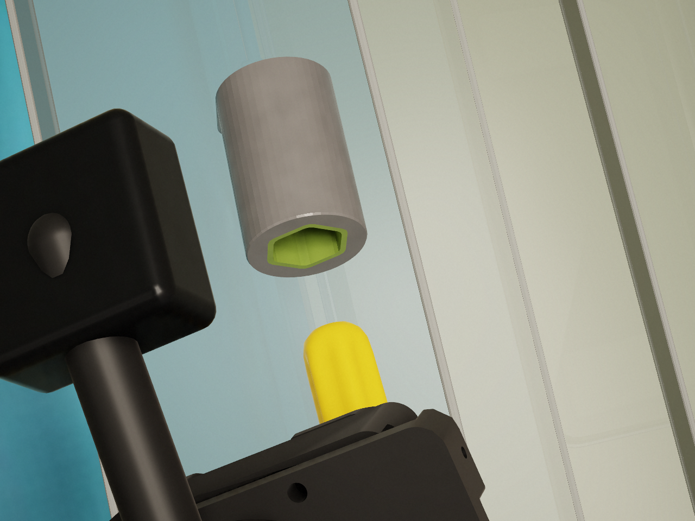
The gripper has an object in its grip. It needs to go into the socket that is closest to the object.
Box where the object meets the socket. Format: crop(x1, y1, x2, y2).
crop(200, 130, 510, 440)
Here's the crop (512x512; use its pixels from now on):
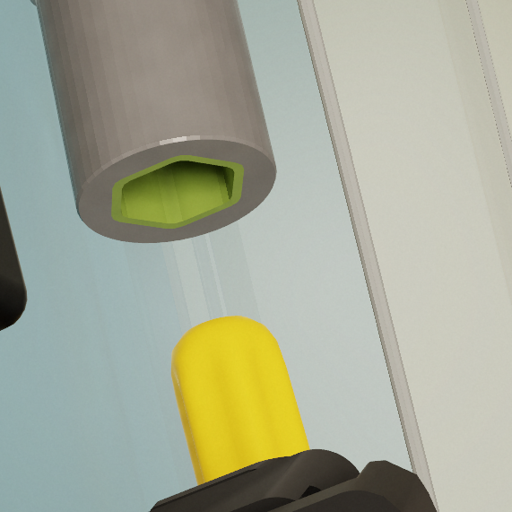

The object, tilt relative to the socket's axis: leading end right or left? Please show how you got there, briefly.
Leading end at [215, 326]
10 mm back along its center line: [231, 385]
If it were straight, that would be at [227, 383]
The difference has a component of 3.2 px right
At about 6.58 px/mm, that's 3.2 / 6.58 = 0.5 mm
Its rear end leans asin(0.5 / 10) = 3° that way, so its leading end points left
Answer: Left

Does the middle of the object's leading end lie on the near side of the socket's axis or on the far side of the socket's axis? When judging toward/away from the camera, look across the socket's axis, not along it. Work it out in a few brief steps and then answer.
Leading end at [215, 326], socket at [177, 192]
Gap along the axis ≈ 25.0 mm
Pushed straight in, it lands at [185, 186]
Its miss has a component of 4.1 px to the near side
Scale that way ≈ 3.08 px/mm
Offset = 4.1 / 3.08 = 1.3 mm
Answer: Near side

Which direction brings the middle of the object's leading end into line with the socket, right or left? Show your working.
Leading end at [215, 326], socket at [177, 192]
Gap along the axis ≈ 25.0 mm
Pushed straight in, it lands at [185, 186]
Its miss has a component of 8.8 px right
Scale that way ≈ 6.36 px/mm
Offset = 8.8 / 6.36 = 1.4 mm
Answer: Left

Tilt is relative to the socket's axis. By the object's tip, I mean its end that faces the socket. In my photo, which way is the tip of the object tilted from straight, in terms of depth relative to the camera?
Toward the camera

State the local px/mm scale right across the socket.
6.3

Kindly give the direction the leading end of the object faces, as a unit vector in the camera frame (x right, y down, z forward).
[-0.25, -0.89, 0.38]

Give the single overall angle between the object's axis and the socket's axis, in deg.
7°
